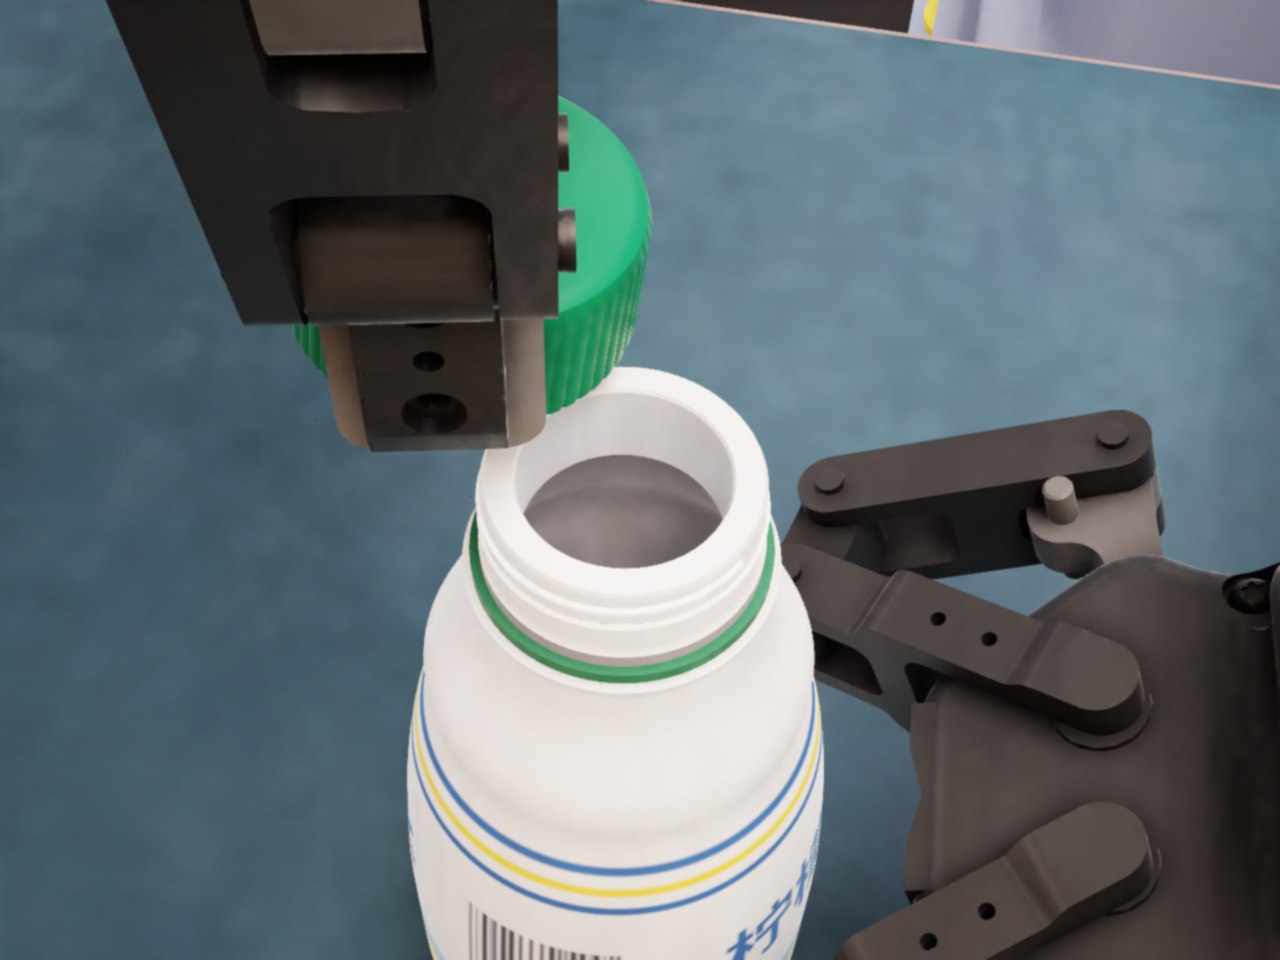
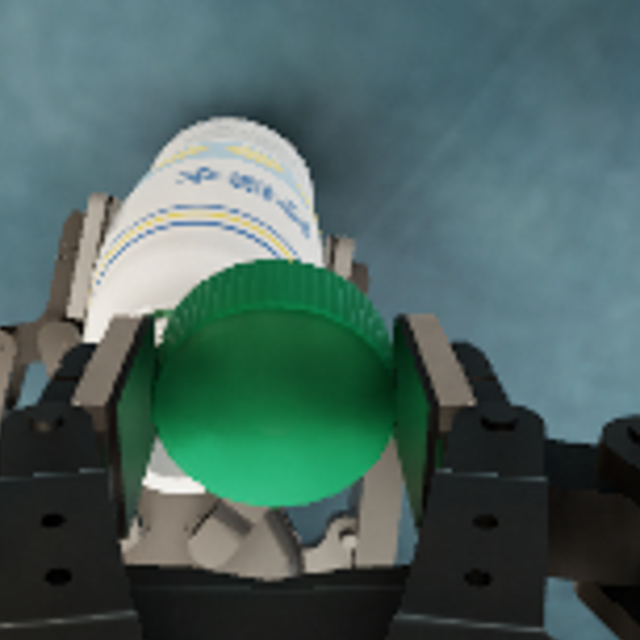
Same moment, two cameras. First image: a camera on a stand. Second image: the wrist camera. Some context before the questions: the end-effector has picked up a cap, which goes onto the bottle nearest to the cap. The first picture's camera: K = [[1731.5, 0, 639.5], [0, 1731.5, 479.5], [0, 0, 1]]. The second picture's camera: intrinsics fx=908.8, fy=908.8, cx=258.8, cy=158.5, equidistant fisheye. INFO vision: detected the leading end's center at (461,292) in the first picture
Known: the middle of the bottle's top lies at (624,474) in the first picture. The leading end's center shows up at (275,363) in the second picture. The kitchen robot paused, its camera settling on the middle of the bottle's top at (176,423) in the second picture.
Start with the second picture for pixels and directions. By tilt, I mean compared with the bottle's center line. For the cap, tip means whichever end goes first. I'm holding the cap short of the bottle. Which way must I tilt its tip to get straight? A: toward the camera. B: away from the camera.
B
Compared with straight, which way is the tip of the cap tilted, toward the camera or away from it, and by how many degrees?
Toward the camera, 6°
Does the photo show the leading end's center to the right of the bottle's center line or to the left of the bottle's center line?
Right
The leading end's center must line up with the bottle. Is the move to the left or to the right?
Left
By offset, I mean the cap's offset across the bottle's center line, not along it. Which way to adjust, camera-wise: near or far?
Far.
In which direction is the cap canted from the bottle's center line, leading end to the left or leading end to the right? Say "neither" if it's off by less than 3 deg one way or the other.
neither
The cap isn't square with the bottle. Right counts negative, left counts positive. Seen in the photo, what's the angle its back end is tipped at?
-2°
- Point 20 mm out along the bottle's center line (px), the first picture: (627,365)
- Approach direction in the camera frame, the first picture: [-0.02, 0.59, 0.81]
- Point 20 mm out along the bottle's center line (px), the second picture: (163,475)
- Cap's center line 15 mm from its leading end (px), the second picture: (274,409)
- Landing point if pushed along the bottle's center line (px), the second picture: (275,340)
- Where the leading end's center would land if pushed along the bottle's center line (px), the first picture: (467,351)
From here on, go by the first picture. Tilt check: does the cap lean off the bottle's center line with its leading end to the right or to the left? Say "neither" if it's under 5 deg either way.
Left
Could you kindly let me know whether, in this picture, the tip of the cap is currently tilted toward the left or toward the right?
The tip is tilted toward the left.
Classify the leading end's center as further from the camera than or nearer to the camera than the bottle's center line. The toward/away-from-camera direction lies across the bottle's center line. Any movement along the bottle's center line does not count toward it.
Further
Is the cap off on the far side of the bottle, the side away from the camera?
Yes
